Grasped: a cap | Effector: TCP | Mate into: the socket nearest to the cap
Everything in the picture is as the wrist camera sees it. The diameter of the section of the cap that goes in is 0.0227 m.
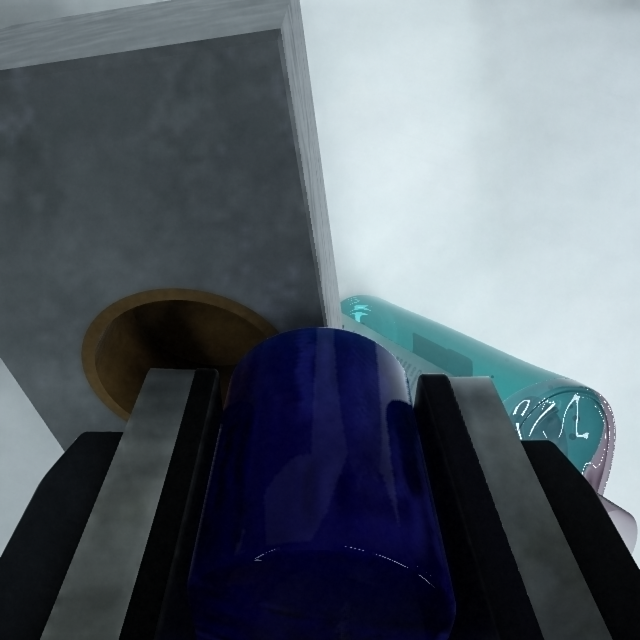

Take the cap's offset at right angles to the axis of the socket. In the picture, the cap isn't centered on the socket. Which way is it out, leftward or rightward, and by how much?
Rightward, 16.9 mm
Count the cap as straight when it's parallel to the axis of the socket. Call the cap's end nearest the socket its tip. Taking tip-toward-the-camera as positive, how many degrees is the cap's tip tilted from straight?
-2.4 degrees
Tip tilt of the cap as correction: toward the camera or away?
As correction, the tip should be tilted 2.4° toward the camera.
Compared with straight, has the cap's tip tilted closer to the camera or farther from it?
Farther from the camera.
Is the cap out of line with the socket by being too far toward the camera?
Yes
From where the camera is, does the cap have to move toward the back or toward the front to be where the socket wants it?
back
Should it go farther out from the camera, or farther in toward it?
Farther out from the camera, 7.3 mm.
